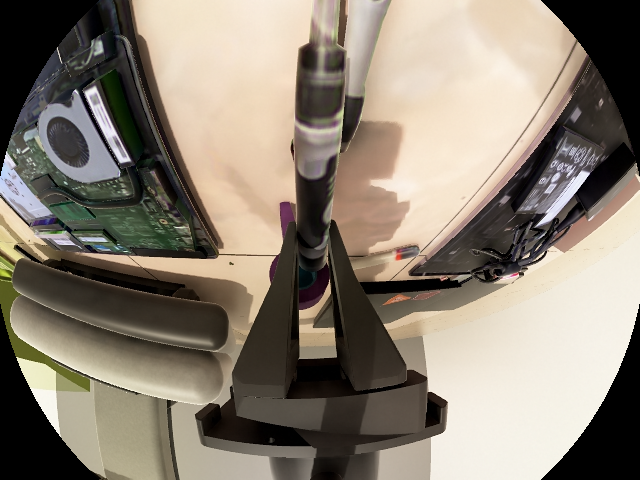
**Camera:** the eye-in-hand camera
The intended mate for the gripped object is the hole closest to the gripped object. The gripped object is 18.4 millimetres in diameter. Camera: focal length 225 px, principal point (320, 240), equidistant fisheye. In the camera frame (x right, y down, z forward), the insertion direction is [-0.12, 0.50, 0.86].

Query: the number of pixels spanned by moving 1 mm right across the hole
1.6

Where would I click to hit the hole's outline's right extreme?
(315, 275)

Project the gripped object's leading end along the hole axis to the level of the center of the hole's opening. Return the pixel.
(311, 261)

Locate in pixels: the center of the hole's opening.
(299, 273)

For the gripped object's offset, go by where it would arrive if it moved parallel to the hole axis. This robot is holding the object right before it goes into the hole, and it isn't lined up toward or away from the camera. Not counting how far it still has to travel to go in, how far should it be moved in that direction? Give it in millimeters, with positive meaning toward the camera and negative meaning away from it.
+9.3 mm

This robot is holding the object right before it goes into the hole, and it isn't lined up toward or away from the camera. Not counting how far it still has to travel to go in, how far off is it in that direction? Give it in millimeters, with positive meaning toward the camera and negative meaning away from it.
-9.3 mm

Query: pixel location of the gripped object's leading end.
(312, 259)

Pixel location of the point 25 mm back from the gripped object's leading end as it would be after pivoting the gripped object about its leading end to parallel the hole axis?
(316, 239)

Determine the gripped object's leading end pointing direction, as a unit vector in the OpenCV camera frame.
[-0.05, 0.51, 0.86]

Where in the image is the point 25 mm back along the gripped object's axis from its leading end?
(312, 239)

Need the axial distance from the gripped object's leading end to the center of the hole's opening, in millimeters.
3.1

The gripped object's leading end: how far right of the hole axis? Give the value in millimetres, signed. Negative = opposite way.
6.4

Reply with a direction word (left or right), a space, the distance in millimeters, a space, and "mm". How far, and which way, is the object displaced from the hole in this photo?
right 6.4 mm

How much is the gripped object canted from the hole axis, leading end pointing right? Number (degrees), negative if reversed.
4

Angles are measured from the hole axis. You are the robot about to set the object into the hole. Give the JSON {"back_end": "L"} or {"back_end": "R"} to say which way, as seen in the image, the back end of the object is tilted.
{"back_end": "L"}
